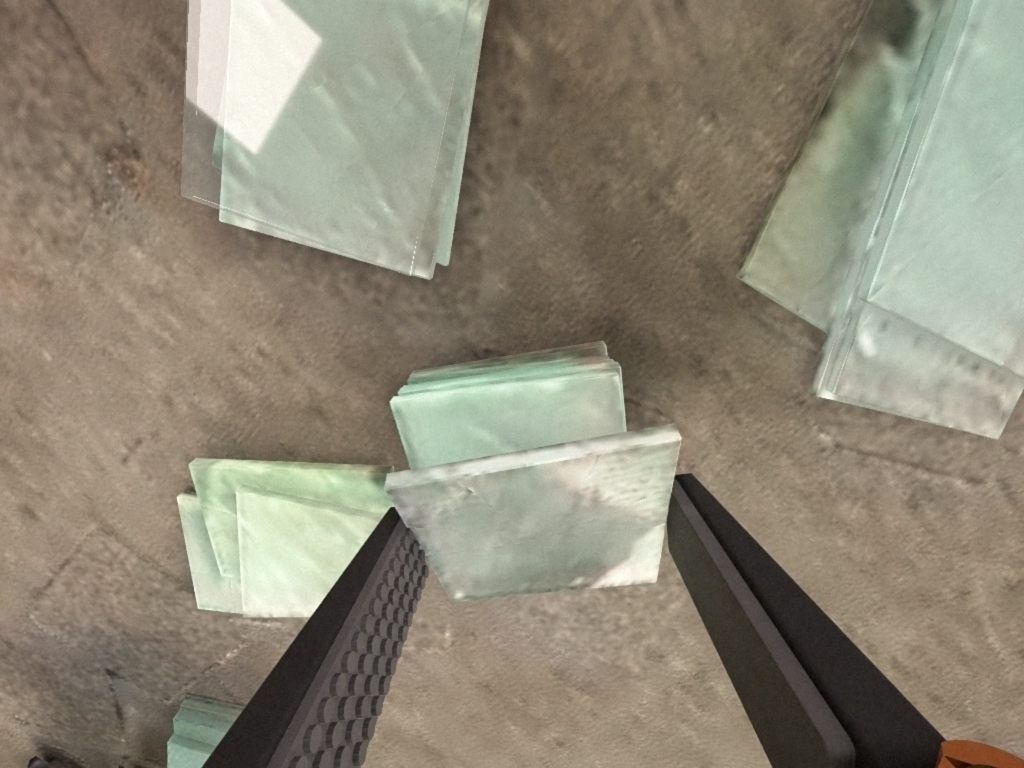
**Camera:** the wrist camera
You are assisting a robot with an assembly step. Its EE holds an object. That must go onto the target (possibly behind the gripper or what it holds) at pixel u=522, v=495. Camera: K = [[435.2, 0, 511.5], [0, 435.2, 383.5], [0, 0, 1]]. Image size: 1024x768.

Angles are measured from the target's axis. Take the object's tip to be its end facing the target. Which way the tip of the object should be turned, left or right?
It should be turned to the right.
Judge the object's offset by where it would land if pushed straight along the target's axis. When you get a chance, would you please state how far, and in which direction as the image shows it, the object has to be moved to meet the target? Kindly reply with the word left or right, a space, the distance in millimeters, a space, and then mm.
left 4.7 mm
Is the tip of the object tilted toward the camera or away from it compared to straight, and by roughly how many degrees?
Toward the camera, 20°
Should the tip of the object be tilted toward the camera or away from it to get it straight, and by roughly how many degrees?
Away from the camera, 20°
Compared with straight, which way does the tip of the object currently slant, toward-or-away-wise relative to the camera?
Toward the camera
